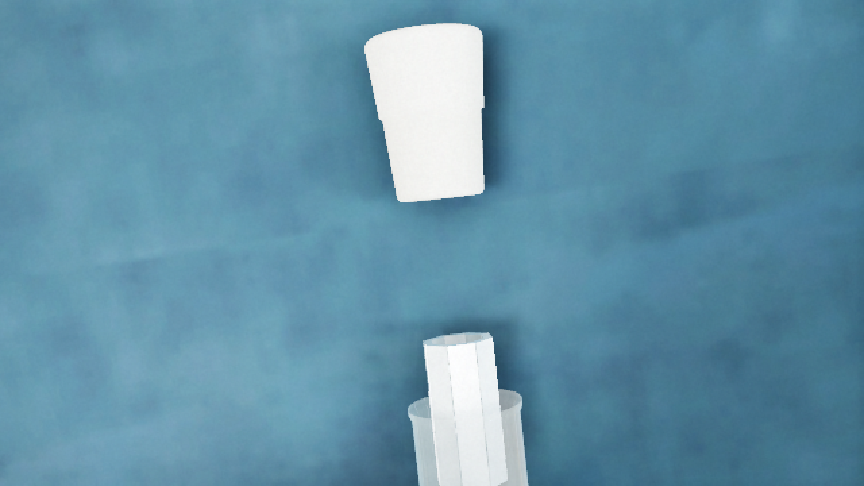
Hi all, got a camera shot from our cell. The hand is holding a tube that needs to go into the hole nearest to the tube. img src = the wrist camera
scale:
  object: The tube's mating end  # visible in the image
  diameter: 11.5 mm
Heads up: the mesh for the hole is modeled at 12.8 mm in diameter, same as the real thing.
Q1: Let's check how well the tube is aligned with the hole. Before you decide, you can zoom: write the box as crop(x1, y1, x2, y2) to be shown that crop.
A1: crop(160, 16, 630, 486)
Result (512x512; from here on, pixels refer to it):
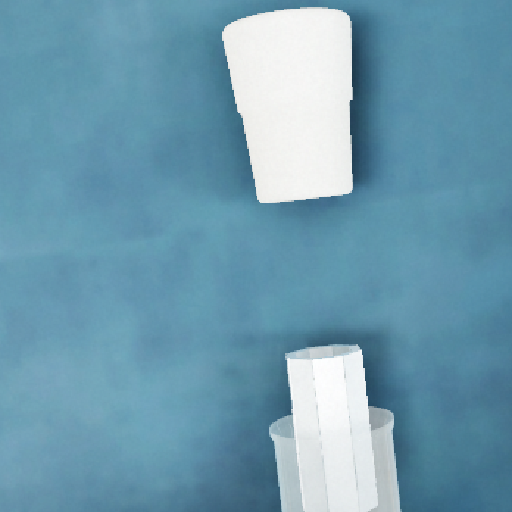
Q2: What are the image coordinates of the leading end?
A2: [323, 352]
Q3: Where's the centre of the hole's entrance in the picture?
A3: [305, 198]
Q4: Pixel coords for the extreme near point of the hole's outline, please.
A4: [305, 198]
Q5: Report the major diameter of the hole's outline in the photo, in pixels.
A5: 83 px
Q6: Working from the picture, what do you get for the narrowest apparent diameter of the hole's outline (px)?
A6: 1 px
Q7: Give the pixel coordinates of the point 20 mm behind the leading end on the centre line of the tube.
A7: [337, 477]
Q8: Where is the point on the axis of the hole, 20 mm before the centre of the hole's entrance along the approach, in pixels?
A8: [320, 325]
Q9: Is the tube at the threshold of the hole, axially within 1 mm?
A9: No
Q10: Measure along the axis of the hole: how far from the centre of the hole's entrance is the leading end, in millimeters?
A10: 24.2 mm
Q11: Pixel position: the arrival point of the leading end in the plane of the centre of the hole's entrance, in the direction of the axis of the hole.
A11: [305, 198]
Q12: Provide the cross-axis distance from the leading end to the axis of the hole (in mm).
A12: 0.1 mm
